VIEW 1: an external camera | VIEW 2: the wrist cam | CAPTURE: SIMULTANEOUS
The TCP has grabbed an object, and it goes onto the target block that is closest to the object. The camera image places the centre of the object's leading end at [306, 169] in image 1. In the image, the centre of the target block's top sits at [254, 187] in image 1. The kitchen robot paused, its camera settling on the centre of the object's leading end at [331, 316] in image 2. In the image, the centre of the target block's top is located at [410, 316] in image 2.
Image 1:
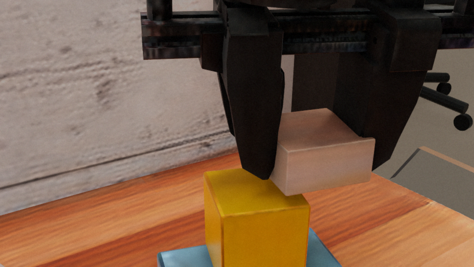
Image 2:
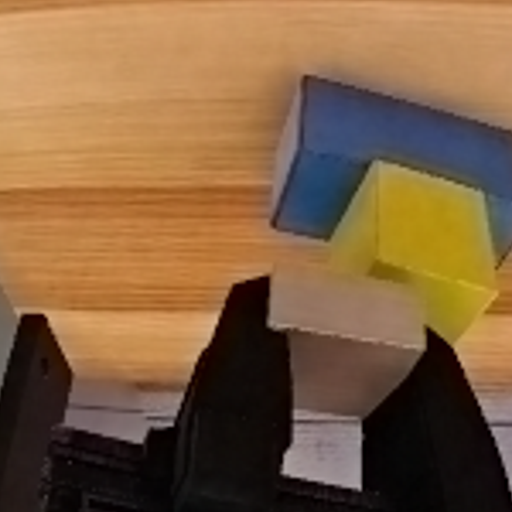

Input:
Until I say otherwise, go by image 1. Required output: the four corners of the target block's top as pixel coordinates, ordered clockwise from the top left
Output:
[202, 170], [281, 162], [312, 205], [220, 216]
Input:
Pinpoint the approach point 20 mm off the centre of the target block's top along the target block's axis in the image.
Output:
[255, 129]
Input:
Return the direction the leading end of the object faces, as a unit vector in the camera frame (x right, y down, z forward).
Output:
[-0.01, 0.93, 0.38]
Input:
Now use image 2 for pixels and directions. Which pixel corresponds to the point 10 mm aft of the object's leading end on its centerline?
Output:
[330, 357]
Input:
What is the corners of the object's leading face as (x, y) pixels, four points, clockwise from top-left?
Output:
[274, 259], [423, 285], [380, 363], [249, 343]
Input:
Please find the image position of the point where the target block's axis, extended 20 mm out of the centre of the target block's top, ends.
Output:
[414, 397]
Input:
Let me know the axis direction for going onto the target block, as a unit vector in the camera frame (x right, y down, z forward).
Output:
[0.01, -0.80, 0.60]
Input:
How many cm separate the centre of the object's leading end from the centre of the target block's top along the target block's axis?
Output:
0.4 cm
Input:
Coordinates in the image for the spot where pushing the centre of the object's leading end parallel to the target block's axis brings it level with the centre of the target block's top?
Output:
[332, 298]
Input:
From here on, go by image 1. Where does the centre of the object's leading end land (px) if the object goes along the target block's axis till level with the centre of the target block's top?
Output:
[305, 181]
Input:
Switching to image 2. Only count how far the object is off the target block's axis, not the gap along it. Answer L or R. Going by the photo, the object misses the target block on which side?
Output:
L
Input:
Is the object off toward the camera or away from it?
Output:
toward
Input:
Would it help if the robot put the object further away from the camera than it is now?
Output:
Yes
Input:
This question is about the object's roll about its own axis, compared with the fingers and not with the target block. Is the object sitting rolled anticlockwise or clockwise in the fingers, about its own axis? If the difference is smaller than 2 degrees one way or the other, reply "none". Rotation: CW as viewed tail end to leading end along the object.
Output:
anticlockwise
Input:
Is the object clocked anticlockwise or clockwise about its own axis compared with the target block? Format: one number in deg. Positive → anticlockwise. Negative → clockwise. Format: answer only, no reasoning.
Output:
7
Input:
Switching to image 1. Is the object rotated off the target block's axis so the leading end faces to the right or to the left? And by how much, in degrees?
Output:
0 degrees
